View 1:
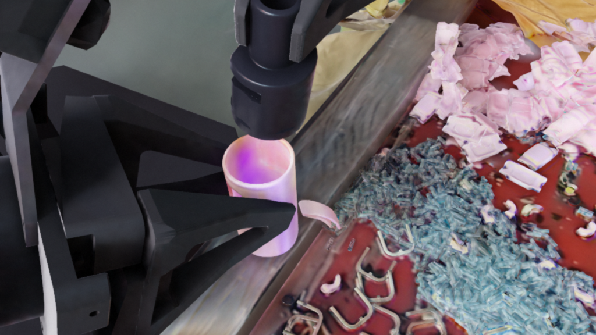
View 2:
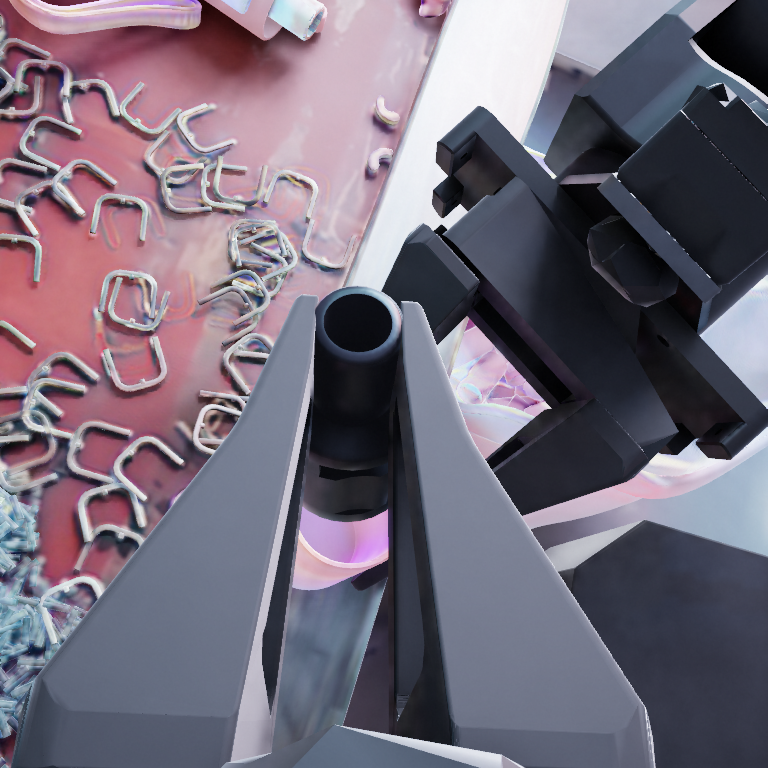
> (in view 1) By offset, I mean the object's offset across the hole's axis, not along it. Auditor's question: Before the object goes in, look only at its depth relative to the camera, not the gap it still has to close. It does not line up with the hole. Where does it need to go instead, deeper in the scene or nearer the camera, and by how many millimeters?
Deeper in the scene, 6.1 mm
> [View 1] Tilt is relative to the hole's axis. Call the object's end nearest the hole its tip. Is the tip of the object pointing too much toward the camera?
No
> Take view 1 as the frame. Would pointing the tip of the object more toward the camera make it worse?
No
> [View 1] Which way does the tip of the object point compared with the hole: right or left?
Left
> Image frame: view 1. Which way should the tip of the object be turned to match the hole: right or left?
Right
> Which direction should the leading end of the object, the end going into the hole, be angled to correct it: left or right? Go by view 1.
right
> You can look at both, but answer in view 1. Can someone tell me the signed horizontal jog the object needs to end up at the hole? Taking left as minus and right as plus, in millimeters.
-6.4 mm
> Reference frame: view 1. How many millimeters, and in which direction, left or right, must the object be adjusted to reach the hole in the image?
6.4 mm, left
